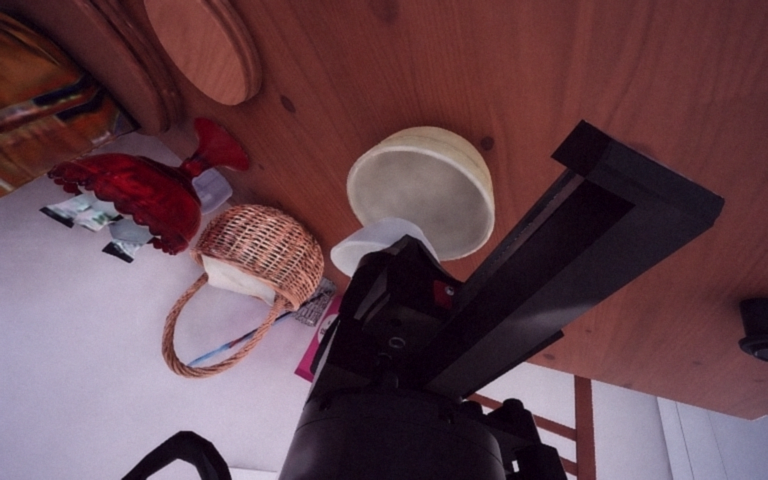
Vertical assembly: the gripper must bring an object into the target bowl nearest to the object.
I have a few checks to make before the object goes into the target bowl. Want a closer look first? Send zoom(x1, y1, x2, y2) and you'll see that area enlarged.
zoom(310, 80, 550, 320)
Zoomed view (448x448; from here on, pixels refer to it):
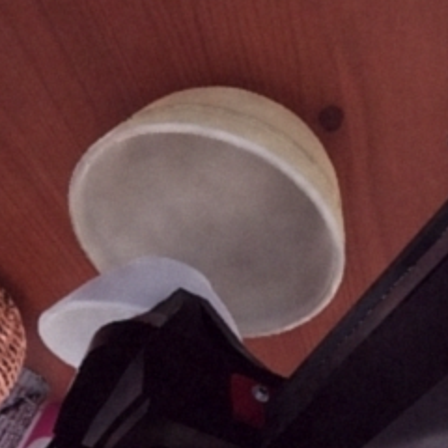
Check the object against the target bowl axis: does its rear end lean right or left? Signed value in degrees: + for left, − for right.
-8
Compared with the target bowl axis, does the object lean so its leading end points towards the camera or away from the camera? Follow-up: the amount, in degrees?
Towards, 4°
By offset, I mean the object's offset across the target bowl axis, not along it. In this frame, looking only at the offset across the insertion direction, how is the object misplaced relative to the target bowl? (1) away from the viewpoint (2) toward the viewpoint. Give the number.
1
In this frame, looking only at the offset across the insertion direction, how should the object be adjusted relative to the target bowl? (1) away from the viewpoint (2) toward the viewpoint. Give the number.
2
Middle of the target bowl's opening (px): (192, 252)
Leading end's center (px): (166, 284)
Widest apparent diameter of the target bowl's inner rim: 271 px
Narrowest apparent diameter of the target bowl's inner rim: 183 px
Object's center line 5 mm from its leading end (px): (164, 294)
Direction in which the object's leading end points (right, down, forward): [0.28, -0.84, 0.47]
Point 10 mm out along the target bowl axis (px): (184, 269)
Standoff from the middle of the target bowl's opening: 9 mm
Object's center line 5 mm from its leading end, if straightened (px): (162, 293)
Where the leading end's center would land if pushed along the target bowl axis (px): (174, 269)
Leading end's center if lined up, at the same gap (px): (185, 268)
